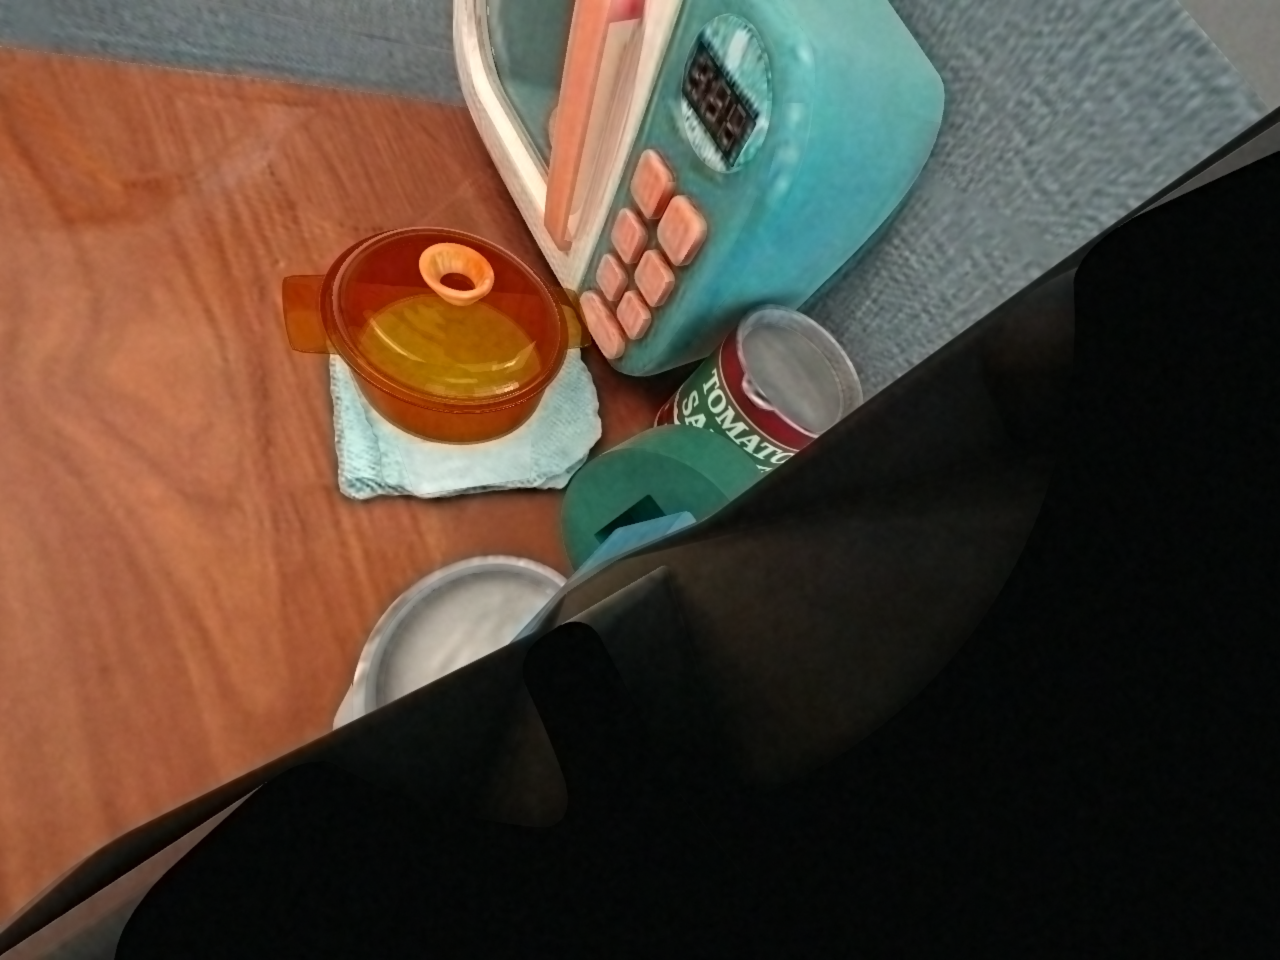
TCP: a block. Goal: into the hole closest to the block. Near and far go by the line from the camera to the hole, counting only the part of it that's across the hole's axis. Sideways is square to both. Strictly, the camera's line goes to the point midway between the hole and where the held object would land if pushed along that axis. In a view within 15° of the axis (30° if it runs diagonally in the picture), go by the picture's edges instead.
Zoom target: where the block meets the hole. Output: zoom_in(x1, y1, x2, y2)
zoom_in(600, 260, 1050, 710)
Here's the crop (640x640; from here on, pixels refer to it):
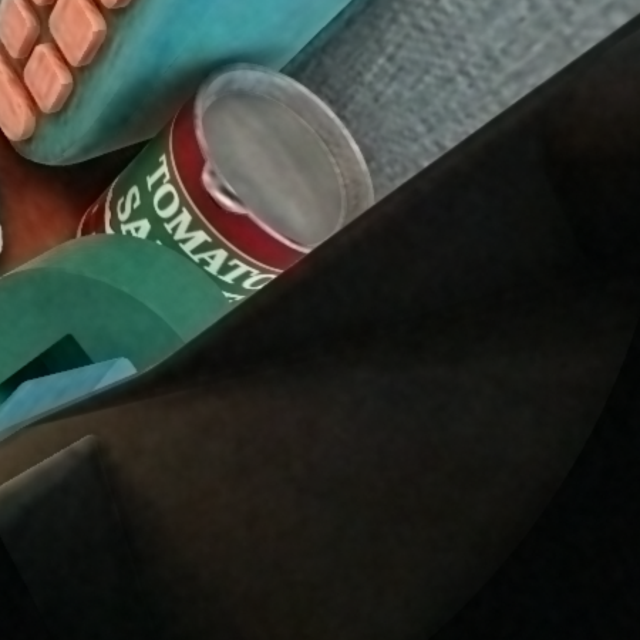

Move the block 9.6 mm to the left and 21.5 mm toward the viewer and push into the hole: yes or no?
No. That move goes the wrong way. Swing the block's back end 20° toward the viewer, pivoting on its leading end. Roll it 10° anticlockwise, as seen from its back end. Shift the block 9.6 mm to the left and 21.5 mm away from the viewer. Then guide it straight in.

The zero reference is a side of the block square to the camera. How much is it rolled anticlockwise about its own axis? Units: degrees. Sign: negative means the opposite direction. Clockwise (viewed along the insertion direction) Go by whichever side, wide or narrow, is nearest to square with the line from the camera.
-29
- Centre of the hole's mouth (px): x=68, y=415
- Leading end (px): x=118, y=430
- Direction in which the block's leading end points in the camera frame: [0.57, -0.57, 0.60]
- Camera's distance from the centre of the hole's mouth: 13.8 cm
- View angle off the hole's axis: 40°
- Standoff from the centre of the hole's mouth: 19.9 mm
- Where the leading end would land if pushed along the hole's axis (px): x=151, y=382
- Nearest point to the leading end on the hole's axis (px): x=27, y=463
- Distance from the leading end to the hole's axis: 23.5 mm
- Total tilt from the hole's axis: 20°
